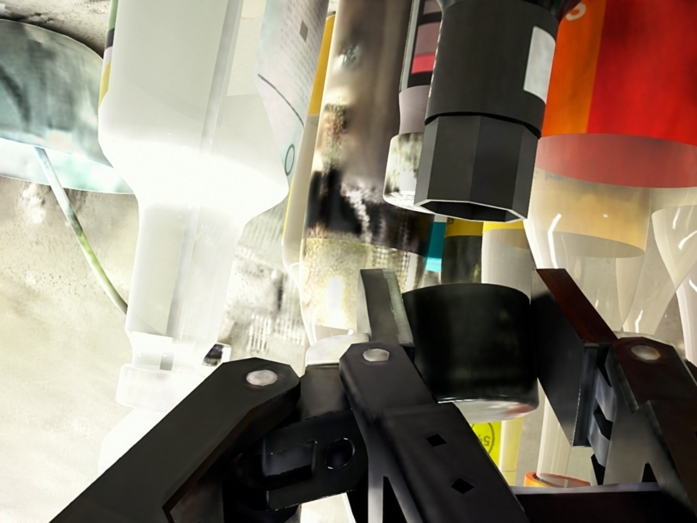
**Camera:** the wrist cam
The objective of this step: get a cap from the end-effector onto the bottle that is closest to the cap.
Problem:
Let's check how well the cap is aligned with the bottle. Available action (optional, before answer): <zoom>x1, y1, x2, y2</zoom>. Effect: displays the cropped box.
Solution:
<zoom>260, 80, 600, 420</zoom>
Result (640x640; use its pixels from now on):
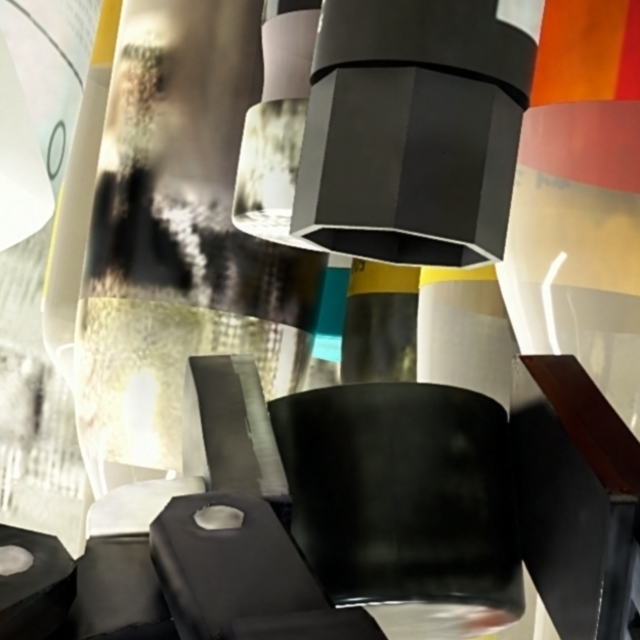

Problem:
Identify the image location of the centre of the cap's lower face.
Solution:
[367, 424]

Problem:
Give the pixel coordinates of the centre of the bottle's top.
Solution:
[394, 247]

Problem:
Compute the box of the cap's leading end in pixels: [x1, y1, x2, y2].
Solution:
[230, 380, 506, 462]

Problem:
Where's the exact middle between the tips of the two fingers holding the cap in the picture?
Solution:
[375, 433]

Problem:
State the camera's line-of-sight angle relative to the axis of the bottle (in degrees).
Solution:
80.4

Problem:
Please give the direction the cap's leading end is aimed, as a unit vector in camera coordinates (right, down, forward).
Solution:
[-0.03, -0.94, 0.34]

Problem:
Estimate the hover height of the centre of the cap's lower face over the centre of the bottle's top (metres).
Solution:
0.025

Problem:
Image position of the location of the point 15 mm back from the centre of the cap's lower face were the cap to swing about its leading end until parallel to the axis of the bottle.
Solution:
[349, 549]

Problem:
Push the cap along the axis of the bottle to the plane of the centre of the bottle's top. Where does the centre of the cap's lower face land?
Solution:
[396, 223]

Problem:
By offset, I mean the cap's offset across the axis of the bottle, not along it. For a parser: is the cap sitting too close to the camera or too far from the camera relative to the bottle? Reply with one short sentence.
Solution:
It is too close to the camera.

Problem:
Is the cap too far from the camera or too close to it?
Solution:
Too close to the camera, by 18 mm.

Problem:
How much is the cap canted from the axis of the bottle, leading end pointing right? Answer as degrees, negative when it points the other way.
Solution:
-12.3

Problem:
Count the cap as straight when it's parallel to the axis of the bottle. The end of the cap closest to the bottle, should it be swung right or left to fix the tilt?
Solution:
It should be swung right.

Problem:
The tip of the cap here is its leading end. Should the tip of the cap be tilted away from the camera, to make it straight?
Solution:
No
